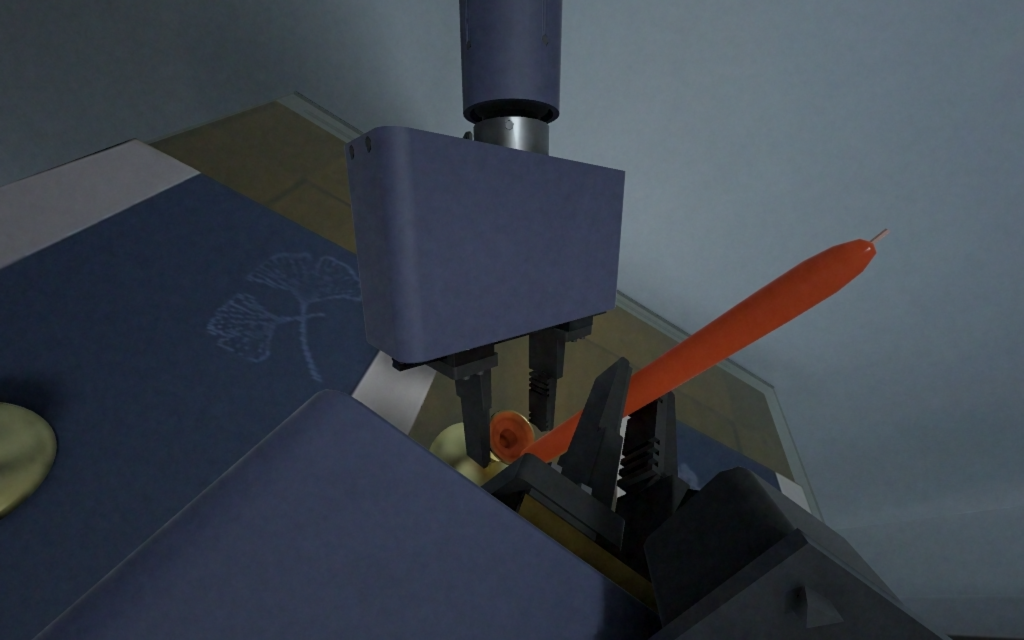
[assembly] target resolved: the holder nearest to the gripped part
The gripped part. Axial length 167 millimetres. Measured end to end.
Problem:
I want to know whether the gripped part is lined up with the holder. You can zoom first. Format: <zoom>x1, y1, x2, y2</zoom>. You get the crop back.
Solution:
<zoom>410, 400, 600, 590</zoom>
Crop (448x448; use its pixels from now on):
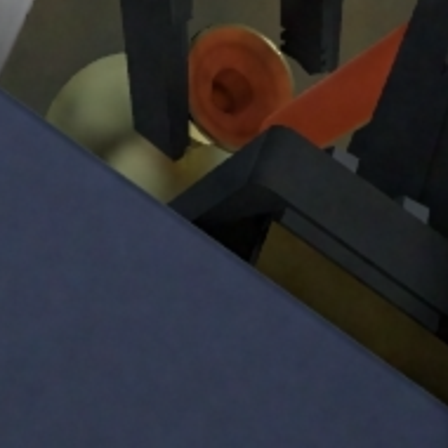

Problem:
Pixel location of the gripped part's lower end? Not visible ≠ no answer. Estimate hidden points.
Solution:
(279, 140)

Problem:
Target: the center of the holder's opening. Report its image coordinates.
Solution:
(240, 85)

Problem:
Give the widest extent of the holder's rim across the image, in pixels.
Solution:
121 px

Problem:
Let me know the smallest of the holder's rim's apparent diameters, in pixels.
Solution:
98 px

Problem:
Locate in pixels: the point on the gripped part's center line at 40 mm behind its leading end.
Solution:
(371, 82)

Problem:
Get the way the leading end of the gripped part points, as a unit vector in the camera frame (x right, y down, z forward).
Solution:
[-0.42, 0.57, 0.70]

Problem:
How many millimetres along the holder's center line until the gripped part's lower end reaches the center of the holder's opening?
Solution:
18.6 mm

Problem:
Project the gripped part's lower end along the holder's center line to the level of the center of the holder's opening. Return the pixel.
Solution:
(242, 161)

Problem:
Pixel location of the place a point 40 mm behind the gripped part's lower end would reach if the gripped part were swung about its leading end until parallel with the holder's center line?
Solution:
(379, 84)

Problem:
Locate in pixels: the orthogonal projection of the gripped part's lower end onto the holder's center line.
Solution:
(275, 60)

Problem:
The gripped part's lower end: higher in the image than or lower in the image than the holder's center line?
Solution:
lower

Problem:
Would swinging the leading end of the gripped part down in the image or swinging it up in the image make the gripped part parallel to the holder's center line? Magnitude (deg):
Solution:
up, 2°

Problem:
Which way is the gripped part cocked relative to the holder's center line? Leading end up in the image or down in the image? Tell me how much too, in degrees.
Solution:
down, 2°

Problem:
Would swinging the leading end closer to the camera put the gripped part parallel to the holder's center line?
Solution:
yes

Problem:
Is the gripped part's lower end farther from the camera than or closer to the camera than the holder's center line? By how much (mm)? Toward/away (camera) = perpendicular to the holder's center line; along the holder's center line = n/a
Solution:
closer, 10.6 mm
